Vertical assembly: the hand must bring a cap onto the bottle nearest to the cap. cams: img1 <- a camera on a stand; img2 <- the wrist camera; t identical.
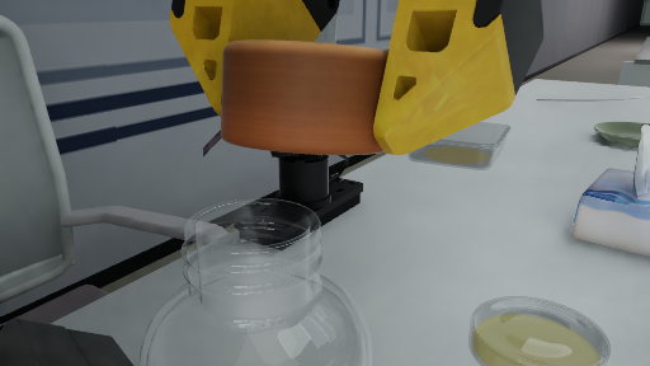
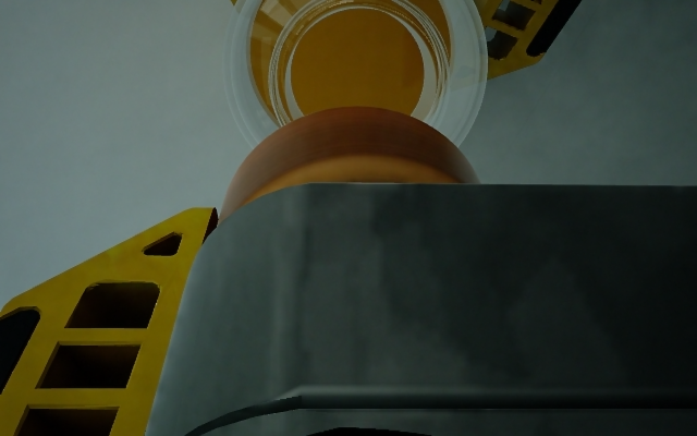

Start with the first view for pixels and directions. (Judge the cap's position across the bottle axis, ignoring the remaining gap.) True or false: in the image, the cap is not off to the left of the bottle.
True
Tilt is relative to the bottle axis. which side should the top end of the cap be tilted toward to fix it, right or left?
left
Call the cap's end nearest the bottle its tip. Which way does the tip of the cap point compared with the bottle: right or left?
Left
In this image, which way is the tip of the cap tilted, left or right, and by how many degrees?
Left, 4.2 degrees
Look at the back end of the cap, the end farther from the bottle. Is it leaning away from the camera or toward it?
Away
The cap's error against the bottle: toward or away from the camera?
Away
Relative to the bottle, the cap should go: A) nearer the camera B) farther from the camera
A
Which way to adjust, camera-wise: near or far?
Near.
